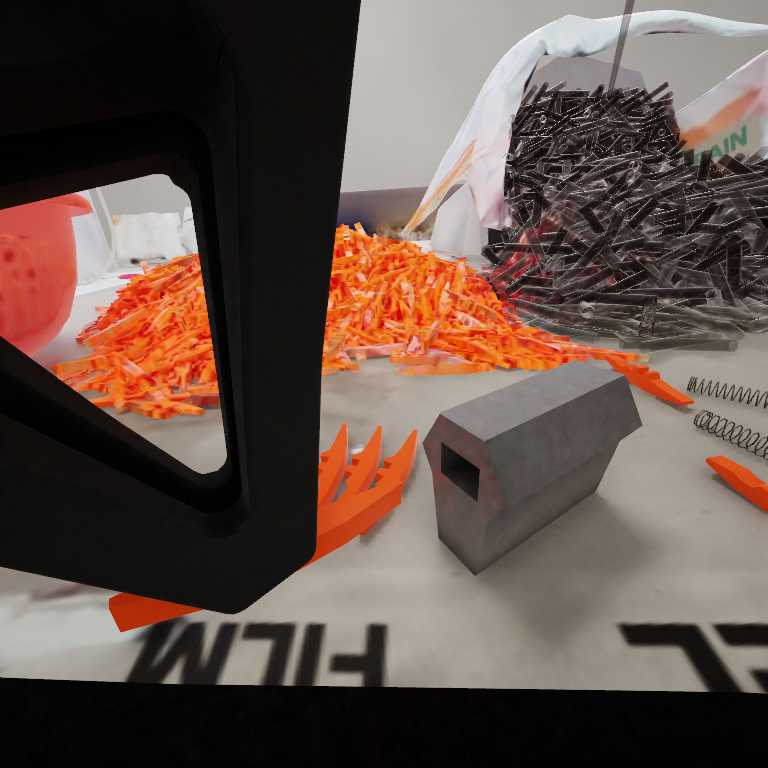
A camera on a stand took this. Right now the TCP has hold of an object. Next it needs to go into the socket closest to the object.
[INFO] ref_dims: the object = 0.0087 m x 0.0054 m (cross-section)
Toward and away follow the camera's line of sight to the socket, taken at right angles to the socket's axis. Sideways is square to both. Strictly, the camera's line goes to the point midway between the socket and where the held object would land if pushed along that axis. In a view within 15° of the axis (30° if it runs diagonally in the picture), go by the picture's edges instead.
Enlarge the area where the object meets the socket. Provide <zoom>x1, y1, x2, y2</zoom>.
<zoom>250, 360, 520, 630</zoom>
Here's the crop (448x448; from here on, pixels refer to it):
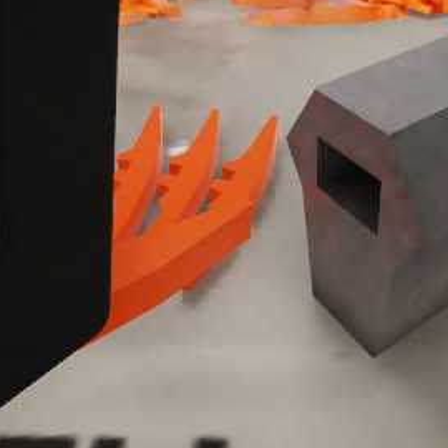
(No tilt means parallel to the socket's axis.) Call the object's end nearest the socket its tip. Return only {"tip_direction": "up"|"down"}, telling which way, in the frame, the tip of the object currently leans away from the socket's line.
{"tip_direction": "down"}
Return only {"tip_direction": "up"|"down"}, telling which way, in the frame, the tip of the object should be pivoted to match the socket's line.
{"tip_direction": "up"}
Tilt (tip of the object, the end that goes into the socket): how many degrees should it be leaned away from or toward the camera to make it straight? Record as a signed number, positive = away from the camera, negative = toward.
-3.0°
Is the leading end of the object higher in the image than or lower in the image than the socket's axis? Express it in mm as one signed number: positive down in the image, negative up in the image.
-1.6
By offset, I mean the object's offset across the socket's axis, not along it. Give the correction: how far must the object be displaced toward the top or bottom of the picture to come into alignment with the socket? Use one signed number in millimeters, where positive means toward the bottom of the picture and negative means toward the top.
+1.6 mm
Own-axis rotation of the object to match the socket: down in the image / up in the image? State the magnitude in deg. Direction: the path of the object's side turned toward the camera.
2.9° up
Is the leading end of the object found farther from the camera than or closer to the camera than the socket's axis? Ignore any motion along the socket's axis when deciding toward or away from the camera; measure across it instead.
Closer
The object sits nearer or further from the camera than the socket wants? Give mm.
Nearer, 1.3 mm.
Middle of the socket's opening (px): (346, 184)
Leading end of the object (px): (248, 217)
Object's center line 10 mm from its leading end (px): (176, 248)
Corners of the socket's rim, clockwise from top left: (317, 135), (381, 181), (377, 236), (316, 186)
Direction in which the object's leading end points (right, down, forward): [0.85, -0.21, 0.48]
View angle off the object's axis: 63.9°
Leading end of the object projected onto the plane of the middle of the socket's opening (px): (345, 171)
